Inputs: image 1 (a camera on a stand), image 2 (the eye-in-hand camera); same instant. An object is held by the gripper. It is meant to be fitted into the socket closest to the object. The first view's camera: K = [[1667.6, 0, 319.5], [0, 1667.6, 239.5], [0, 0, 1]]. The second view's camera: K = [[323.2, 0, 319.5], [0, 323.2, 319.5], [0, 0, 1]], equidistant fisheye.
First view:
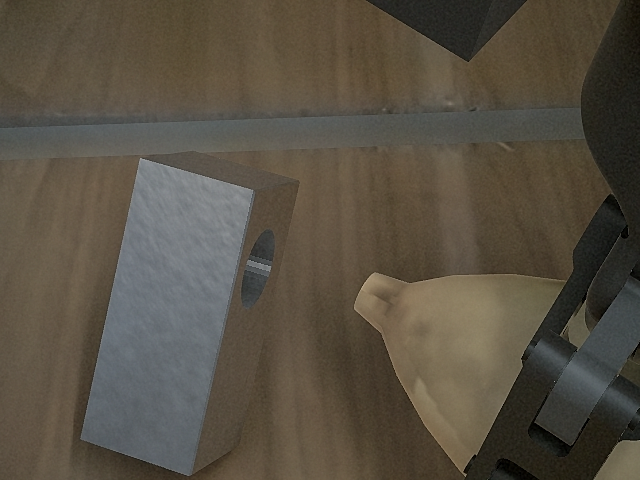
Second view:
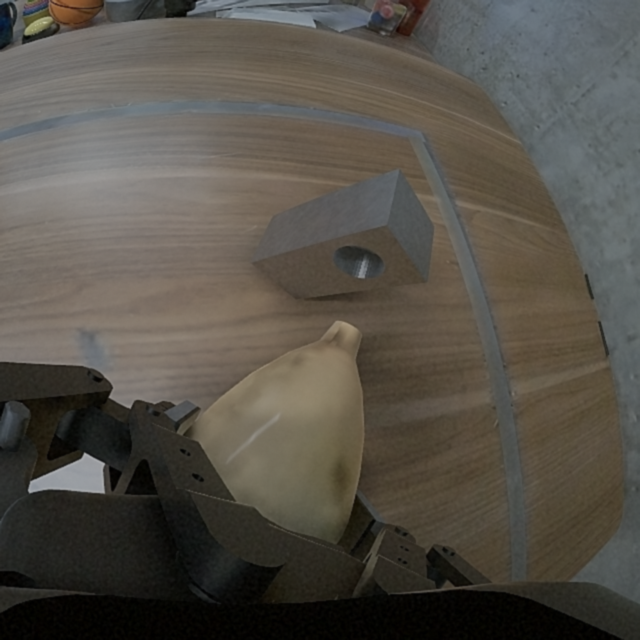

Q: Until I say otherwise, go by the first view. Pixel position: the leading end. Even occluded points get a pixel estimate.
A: (362, 289)
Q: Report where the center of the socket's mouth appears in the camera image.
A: (258, 268)
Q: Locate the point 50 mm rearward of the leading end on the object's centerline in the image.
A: (518, 378)
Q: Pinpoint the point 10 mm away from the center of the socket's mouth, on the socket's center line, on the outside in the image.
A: (290, 278)
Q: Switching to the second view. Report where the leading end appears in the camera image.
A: (349, 327)
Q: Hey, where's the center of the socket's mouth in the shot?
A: (358, 263)
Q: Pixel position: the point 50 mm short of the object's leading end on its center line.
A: (288, 439)
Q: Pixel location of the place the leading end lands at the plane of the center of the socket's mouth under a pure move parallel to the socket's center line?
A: (366, 266)
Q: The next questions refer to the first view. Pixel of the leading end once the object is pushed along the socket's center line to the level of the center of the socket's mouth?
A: (263, 260)
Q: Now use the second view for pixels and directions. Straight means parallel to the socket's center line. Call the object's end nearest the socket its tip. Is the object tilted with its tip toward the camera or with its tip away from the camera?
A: It's tilted 5° with its tip toward the camera.
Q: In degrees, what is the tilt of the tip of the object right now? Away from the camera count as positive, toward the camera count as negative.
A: -5°
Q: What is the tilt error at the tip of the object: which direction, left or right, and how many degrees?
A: Right, 12°
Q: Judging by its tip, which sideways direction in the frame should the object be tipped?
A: Left
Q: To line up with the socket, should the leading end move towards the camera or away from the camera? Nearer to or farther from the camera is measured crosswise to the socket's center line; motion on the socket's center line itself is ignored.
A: Towards
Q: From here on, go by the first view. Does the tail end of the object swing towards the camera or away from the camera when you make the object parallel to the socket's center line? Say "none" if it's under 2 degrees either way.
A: none
